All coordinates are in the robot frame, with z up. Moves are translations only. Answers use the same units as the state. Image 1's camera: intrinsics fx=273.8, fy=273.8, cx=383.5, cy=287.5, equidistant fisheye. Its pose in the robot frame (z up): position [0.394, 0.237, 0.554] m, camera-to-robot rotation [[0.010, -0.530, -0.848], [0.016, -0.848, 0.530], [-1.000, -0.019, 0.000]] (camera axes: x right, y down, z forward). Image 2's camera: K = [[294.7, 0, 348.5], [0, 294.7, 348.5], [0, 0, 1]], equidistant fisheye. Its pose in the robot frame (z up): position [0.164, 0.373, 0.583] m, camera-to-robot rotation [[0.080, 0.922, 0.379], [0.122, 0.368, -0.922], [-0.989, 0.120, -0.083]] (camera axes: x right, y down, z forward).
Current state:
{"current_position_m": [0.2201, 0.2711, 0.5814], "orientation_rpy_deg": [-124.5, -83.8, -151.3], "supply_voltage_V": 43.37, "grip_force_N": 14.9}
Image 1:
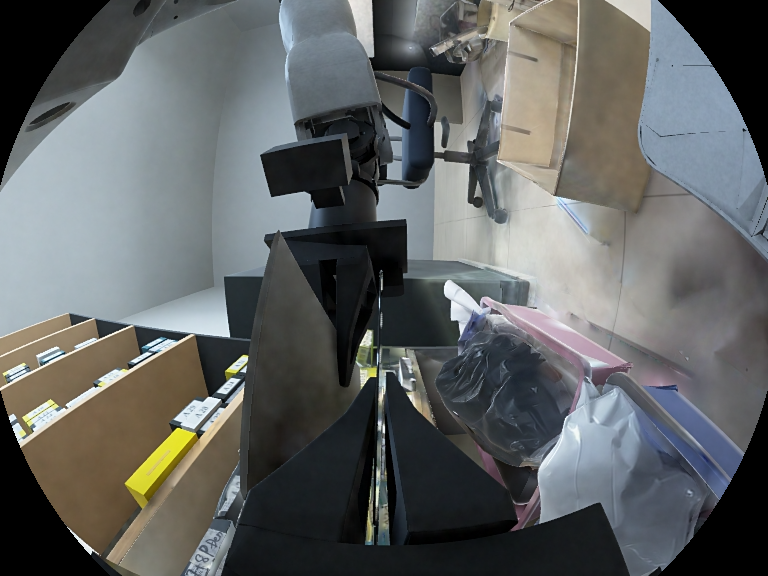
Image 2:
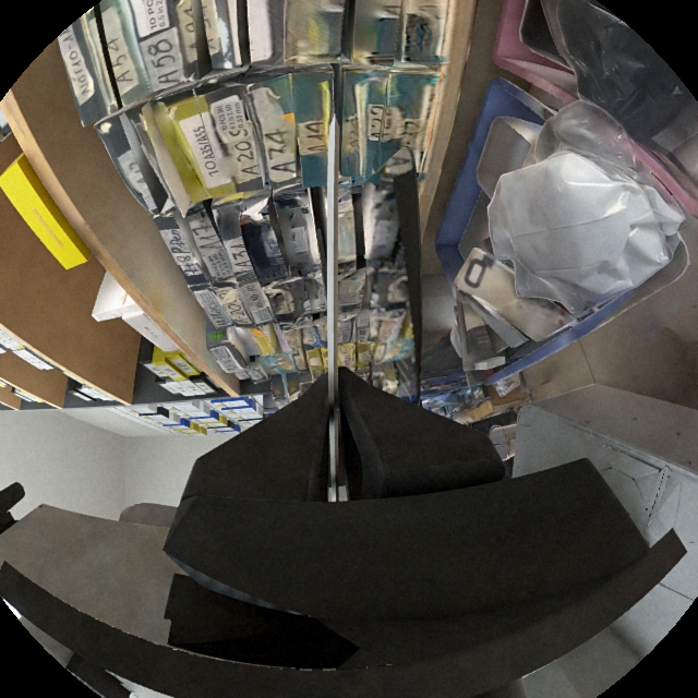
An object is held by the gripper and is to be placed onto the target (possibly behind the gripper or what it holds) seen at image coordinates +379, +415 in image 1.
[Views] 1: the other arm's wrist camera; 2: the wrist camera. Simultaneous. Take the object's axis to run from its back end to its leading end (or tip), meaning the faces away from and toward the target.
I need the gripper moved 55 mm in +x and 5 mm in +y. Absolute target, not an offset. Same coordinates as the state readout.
[0.2751, 0.2761, 0.5814]
